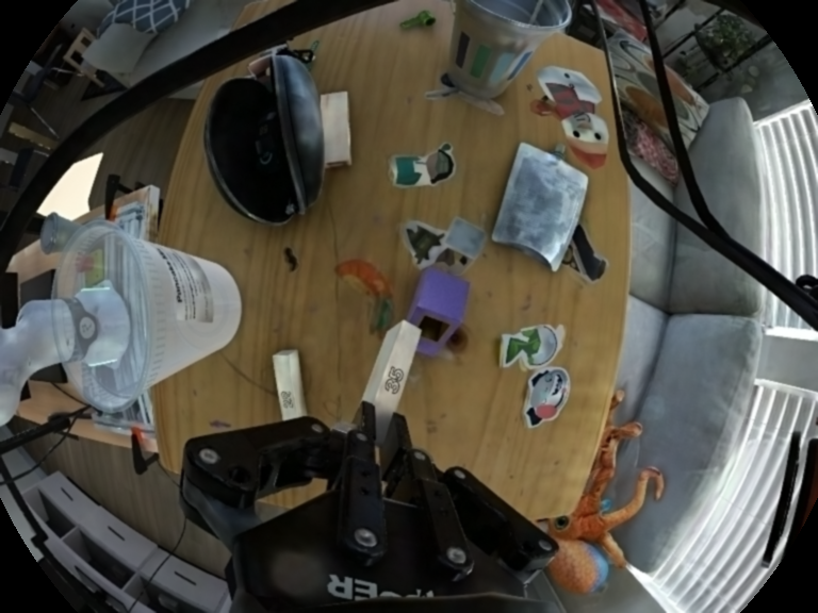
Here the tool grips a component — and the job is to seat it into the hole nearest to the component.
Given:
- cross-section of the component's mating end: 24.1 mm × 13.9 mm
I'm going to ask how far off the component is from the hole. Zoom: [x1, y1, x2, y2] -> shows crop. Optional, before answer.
[320, 250, 520, 450]
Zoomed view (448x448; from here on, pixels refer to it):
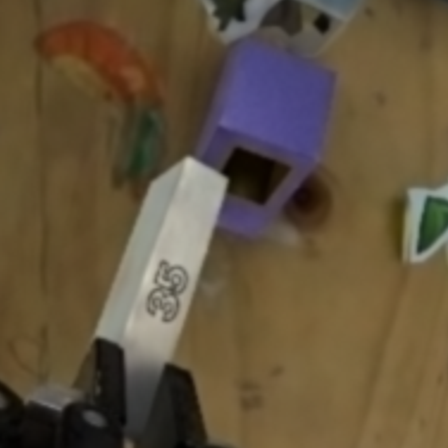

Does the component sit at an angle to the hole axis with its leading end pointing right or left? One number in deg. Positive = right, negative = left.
+1.0

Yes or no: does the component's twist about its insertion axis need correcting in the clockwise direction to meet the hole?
No

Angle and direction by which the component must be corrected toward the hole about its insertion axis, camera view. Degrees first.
16.0° counterclockwise

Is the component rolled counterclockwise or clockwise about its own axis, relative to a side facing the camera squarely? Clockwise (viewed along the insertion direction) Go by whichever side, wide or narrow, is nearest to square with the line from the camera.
clockwise

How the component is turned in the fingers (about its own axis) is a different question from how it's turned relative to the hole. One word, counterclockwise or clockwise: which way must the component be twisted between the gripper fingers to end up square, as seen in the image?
counterclockwise

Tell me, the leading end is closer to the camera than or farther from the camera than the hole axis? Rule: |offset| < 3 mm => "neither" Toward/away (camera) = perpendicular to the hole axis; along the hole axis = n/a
closer

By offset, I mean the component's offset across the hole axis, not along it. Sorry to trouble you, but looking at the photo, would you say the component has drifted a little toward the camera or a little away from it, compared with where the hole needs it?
toward

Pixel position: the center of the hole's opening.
(250, 177)

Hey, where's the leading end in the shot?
(189, 179)

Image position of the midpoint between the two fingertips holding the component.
(126, 387)

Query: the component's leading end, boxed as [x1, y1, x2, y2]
[150, 154, 230, 202]

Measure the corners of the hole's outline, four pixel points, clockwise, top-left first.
(235, 146), (293, 167), (263, 205), (212, 187)

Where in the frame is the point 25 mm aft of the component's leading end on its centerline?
(162, 257)

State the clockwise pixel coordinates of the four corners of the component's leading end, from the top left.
(150, 181), (187, 154), (230, 178), (190, 202)

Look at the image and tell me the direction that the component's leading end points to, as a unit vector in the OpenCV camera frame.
[0.28, -0.80, 0.53]

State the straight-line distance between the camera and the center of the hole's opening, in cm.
21.0 cm

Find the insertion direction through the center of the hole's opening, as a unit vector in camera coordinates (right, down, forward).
[0.26, -0.80, 0.54]

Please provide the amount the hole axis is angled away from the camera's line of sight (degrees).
60.1

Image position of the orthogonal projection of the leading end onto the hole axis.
(242, 208)

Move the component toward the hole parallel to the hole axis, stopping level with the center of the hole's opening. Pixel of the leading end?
(199, 149)

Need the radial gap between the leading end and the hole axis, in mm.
18.7
